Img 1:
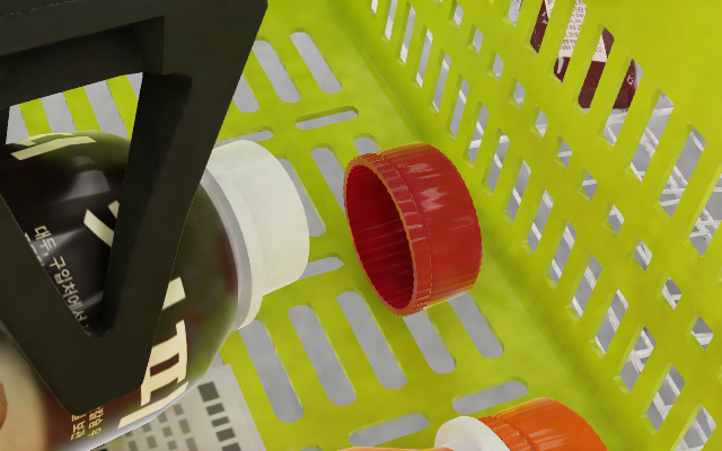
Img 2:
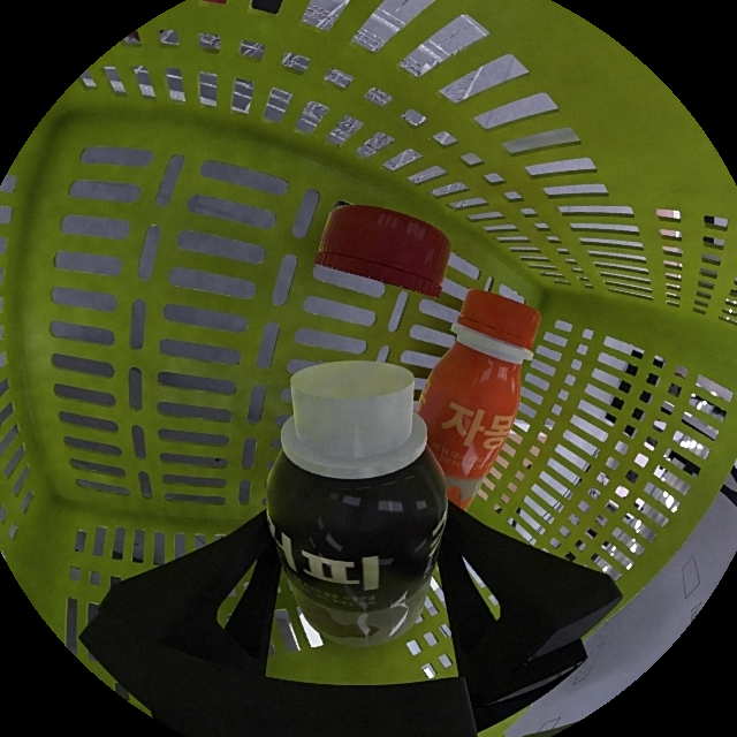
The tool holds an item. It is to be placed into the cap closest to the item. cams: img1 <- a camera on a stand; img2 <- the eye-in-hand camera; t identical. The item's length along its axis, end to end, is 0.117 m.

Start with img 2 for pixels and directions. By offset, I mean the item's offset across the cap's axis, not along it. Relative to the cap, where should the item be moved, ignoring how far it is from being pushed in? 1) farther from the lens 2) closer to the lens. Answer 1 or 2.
1
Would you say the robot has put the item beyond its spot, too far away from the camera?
No
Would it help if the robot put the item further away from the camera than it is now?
Yes
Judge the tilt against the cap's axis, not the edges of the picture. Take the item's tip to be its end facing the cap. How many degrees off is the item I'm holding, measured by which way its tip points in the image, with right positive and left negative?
-16°
